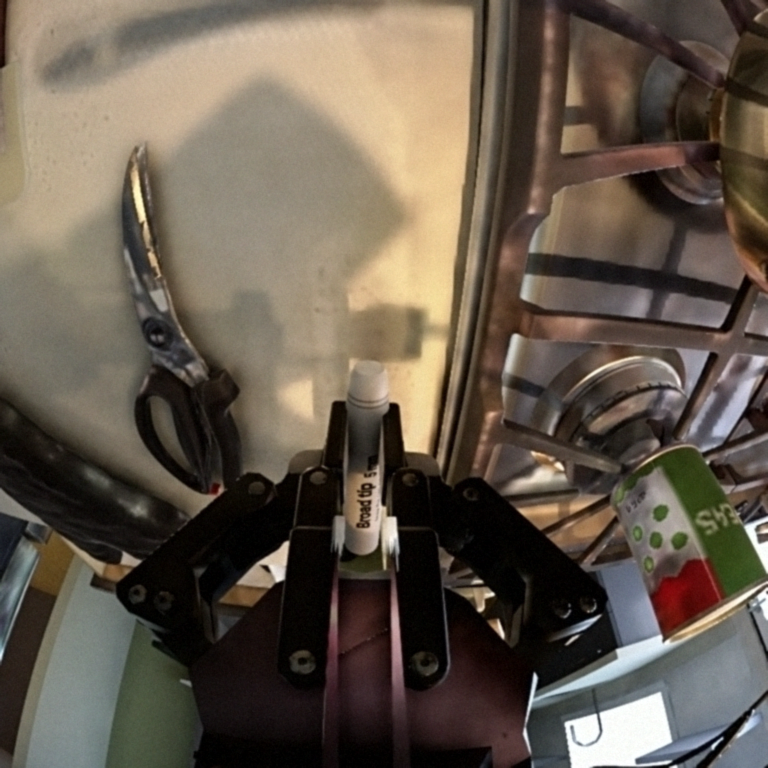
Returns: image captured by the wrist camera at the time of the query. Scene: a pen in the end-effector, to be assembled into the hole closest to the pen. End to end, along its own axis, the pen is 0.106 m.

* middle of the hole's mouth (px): (343,545)
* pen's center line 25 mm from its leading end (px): (362,512)
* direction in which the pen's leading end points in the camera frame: [-0.06, 0.84, 0.53]
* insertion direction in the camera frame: [-0.02, 0.50, 0.87]
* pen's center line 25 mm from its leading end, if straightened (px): (359,534)
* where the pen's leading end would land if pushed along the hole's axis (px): (361,542)
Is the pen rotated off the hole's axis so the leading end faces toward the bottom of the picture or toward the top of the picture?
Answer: down
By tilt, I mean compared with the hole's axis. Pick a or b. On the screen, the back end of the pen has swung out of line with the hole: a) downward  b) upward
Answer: b
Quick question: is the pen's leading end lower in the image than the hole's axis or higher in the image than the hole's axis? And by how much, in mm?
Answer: 1.8 mm higher
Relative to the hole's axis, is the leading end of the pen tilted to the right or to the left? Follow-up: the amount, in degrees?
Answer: 2.6° left
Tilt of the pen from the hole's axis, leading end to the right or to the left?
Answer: left
